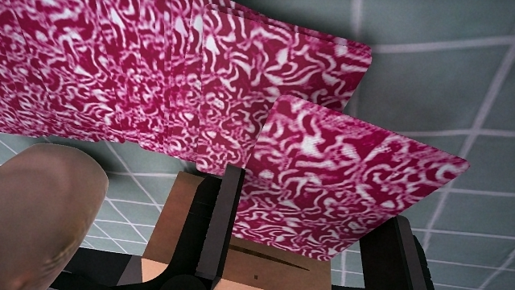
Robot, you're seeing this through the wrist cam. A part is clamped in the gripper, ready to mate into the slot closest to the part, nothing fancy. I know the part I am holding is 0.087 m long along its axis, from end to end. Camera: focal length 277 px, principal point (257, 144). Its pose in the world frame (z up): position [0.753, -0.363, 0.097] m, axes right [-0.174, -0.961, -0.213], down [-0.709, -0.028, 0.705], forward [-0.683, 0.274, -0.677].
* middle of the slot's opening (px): (259, 254)
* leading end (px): (272, 246)
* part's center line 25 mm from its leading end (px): (291, 225)
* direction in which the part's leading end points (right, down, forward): [-0.29, 0.62, 0.73]
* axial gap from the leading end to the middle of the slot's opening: 17.1 mm
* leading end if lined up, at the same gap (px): (269, 243)
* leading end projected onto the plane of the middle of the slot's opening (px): (261, 258)

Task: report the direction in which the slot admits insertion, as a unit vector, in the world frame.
[-0.89, 0.46, 0.00]

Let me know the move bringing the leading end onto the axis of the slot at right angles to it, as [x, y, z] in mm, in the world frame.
[0.8, 1.5, -1.3]

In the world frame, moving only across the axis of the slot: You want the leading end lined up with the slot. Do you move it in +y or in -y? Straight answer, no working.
+y

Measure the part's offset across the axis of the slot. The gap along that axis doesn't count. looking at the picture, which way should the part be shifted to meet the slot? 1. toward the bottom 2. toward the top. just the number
2

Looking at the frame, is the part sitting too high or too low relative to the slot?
Too low

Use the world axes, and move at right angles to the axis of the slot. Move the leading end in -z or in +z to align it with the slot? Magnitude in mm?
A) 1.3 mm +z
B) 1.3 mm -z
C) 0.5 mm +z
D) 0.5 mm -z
B
